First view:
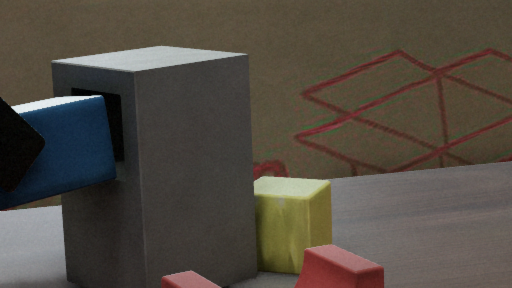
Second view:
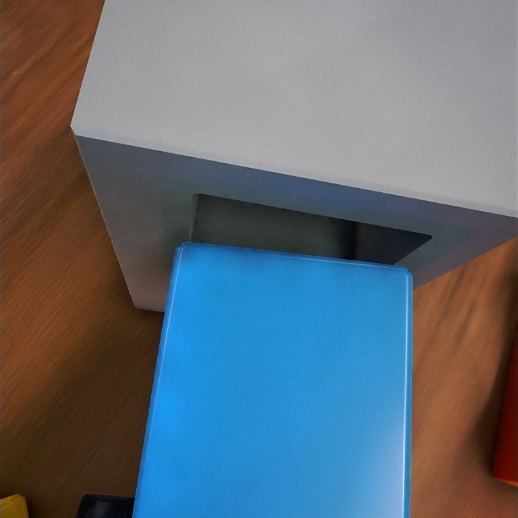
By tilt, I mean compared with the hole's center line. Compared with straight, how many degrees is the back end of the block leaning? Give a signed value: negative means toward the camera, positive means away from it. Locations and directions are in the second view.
+3°
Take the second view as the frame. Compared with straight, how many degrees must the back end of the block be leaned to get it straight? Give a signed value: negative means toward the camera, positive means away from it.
-3°
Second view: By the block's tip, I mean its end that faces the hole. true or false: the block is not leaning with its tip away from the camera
true
